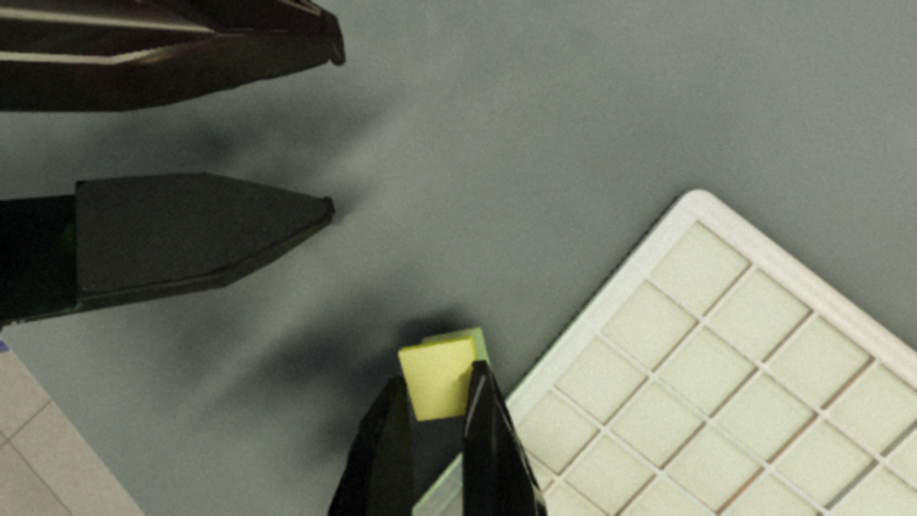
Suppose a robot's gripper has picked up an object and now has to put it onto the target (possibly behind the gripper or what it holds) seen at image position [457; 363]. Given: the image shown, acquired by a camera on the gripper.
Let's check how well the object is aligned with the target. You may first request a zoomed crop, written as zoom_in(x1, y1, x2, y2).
zoom_in(360, 280, 550, 470)
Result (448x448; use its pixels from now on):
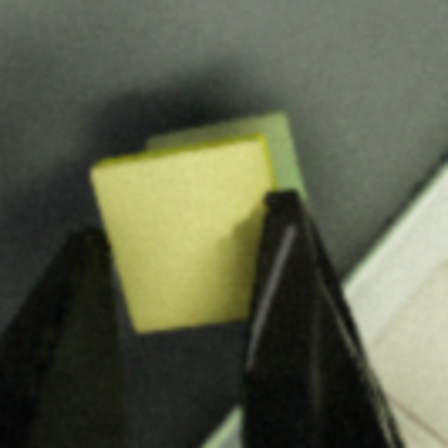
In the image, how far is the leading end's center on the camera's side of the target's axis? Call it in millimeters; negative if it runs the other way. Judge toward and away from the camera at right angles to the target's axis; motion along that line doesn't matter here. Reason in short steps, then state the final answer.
Leading end at [200, 230], target at [230, 197]
Gap along the axis ≈ 31.9 mm
Pushed straight on, it lands at [222, 162]
Its miss has a component of 30.9 px towards the camera
Scale that way ≈ 5.24 px/mm
Offset = 30.9 / 5.24 = 5.9 mm
Answer: 5.9
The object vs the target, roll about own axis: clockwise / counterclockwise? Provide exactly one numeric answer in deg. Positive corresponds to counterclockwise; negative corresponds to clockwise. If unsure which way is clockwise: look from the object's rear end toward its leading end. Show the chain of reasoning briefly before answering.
Across its leading end, its midline runs from [118, 242] to [285, 216]
Matched to the target, that would run from [118, 242] to [285, 217]
So it's rolled about 0°
Answer: 0
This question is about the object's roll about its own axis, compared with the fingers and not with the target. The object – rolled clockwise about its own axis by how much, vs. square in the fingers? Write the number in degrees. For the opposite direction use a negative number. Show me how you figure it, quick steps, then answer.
Across its leading end, its midline runs from [118, 242] to [285, 216]
Square in the fingers, that would run from [118, 242] to [285, 216]
So it's rolled about 0°
Answer: 0
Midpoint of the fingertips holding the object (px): [193, 216]
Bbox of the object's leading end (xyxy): [95, 131, 307, 322]
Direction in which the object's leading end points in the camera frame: [0.20, -0.16, 0.97]
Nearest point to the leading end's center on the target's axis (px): [210, 272]
